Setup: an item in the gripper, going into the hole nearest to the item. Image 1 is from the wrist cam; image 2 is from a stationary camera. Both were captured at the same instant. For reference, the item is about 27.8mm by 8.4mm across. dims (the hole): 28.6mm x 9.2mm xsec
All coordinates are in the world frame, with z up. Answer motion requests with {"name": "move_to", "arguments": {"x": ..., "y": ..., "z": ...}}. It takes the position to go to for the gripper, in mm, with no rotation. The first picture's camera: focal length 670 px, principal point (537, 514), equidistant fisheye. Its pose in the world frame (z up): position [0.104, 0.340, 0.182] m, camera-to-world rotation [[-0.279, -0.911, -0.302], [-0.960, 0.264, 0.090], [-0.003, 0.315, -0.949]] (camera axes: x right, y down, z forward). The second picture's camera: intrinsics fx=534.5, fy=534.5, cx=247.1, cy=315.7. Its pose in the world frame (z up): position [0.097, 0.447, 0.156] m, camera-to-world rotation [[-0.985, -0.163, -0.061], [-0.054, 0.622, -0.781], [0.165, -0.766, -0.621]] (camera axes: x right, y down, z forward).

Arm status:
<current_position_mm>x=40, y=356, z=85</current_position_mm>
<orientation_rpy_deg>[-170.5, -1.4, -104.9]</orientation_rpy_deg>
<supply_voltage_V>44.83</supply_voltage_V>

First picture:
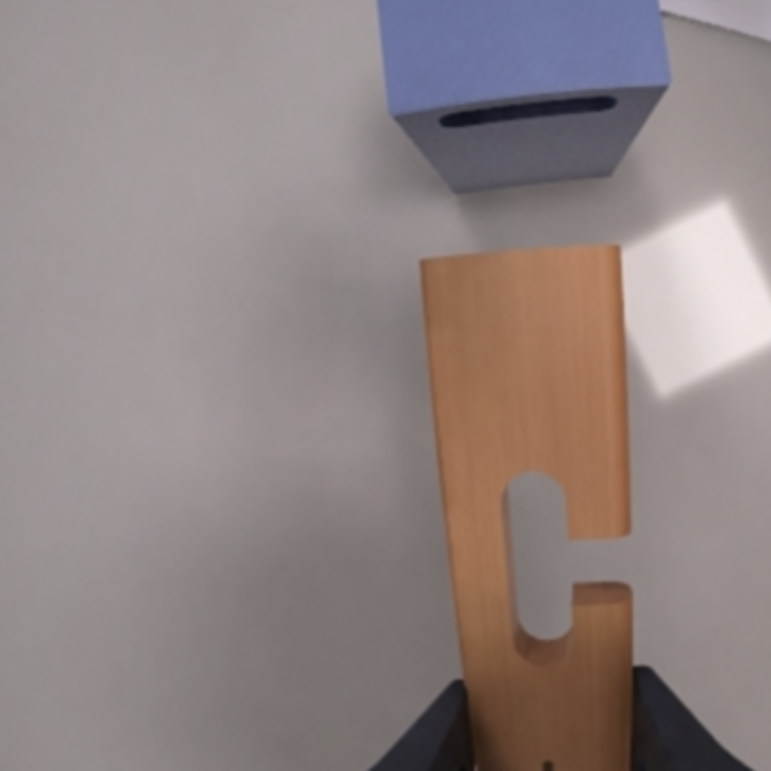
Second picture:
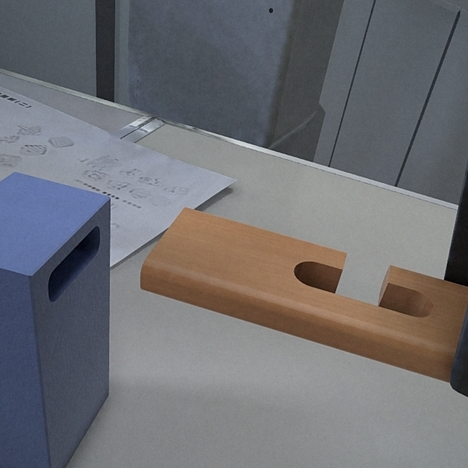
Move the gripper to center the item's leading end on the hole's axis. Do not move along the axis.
{"name": "move_to", "arguments": {"x": 39, "y": 352, "z": 71}}
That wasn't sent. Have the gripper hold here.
{"name": "move_to", "arguments": {"x": 40, "y": 356, "z": 85}}
